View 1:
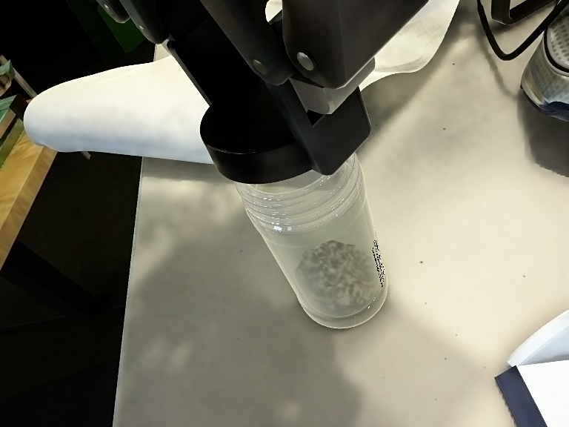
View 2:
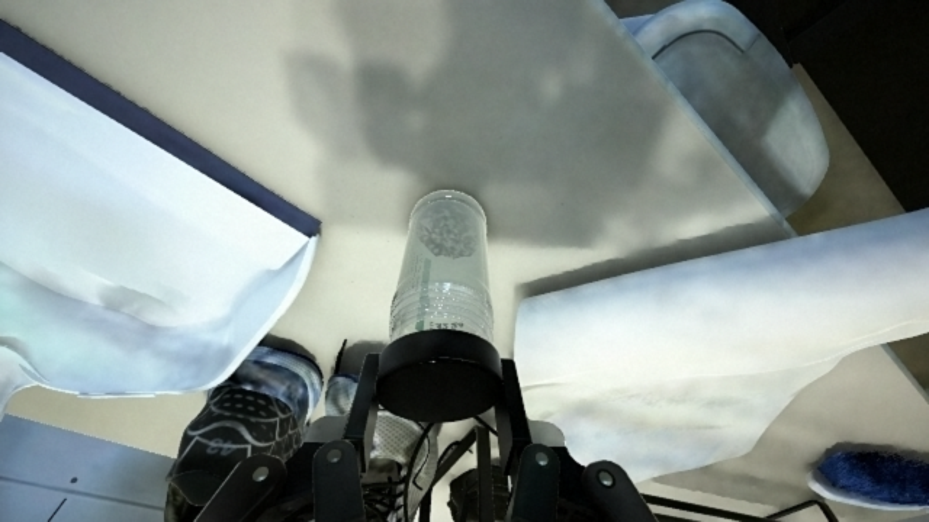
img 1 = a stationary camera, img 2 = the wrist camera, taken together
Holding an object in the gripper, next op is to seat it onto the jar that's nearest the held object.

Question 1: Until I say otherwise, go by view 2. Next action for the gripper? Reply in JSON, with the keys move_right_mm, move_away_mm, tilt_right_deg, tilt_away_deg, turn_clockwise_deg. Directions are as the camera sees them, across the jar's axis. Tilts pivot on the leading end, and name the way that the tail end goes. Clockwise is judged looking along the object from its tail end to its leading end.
{"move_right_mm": -0.3, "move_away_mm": 0.1, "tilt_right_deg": -3, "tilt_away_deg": -4, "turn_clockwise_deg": 0}
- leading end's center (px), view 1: x=280, y=135
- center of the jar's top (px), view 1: x=288, y=153
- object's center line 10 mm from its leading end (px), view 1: x=272, y=110
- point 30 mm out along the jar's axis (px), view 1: x=260, y=83
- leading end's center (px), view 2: x=439, y=365
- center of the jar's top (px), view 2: x=440, y=349
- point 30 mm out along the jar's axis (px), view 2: x=435, y=415
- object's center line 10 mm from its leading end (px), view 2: x=439, y=388
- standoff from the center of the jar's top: 0.0085 m
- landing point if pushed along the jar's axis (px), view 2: x=440, y=348
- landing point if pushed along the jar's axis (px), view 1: x=288, y=153
